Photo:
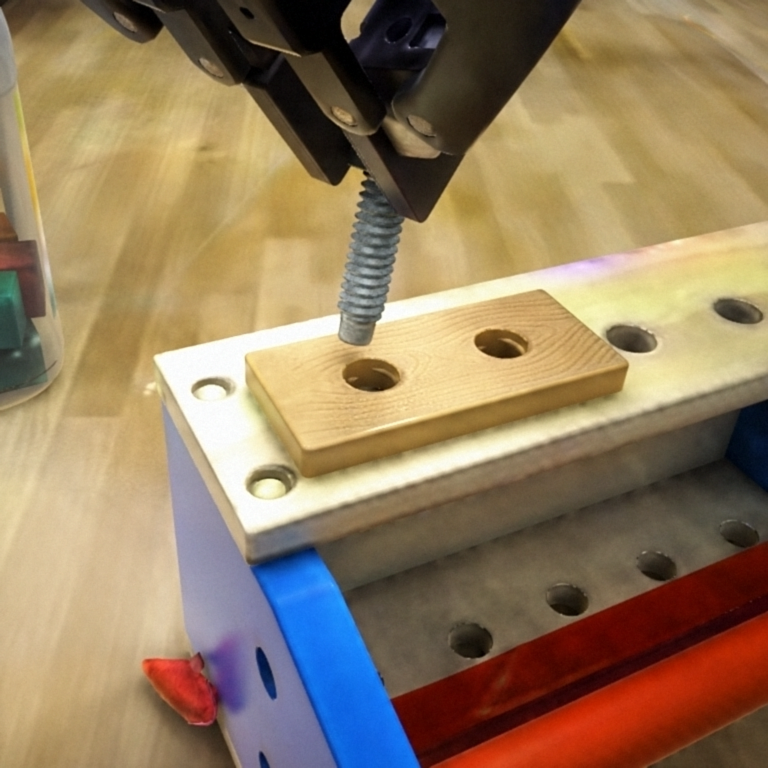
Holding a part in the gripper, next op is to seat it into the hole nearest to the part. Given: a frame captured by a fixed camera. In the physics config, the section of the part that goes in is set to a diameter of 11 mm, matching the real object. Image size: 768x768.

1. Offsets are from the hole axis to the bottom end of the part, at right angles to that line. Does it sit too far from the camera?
Yes.
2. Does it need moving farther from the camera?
No.
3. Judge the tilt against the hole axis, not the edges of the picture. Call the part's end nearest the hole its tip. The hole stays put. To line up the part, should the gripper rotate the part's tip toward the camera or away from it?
Rotate the tip 11° away from the camera.
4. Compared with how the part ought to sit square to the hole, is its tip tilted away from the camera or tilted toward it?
Toward it
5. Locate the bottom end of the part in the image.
[354, 340]
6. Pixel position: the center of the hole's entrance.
[371, 374]
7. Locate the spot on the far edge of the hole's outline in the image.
[372, 357]
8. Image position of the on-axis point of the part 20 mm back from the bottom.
[370, 261]
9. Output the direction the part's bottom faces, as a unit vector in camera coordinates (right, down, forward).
[-0.20, 0.89, 0.41]
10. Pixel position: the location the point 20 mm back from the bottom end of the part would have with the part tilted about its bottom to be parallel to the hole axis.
[357, 267]
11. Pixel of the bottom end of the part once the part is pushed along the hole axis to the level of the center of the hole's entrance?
[353, 356]
